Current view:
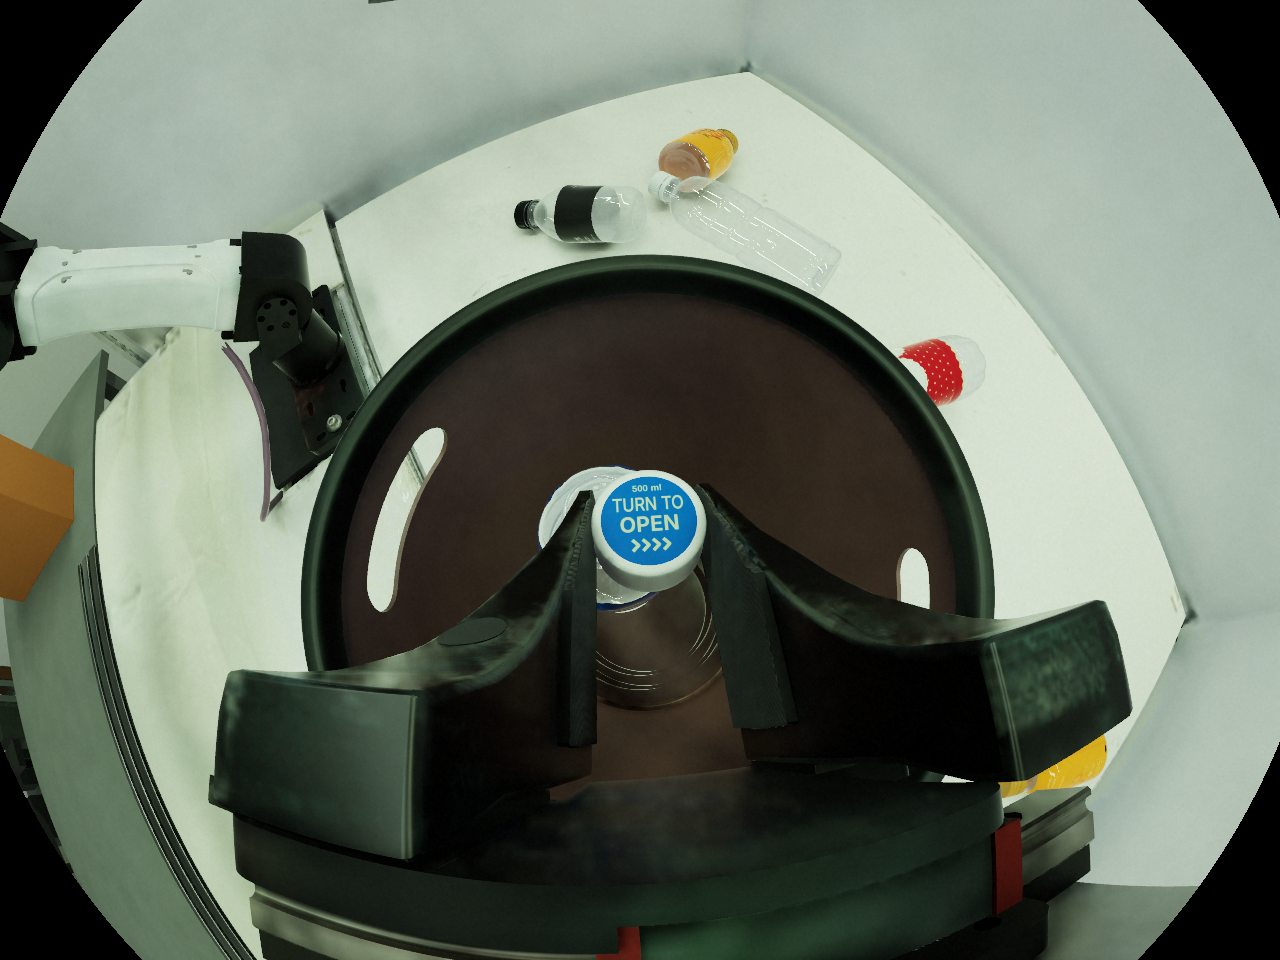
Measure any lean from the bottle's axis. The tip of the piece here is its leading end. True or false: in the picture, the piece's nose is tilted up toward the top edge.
False
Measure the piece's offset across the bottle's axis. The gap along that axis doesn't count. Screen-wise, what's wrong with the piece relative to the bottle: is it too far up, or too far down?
It's too far down on the screen.
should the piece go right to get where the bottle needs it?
no
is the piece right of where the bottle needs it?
yes
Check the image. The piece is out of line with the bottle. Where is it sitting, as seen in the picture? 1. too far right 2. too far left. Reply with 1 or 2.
1
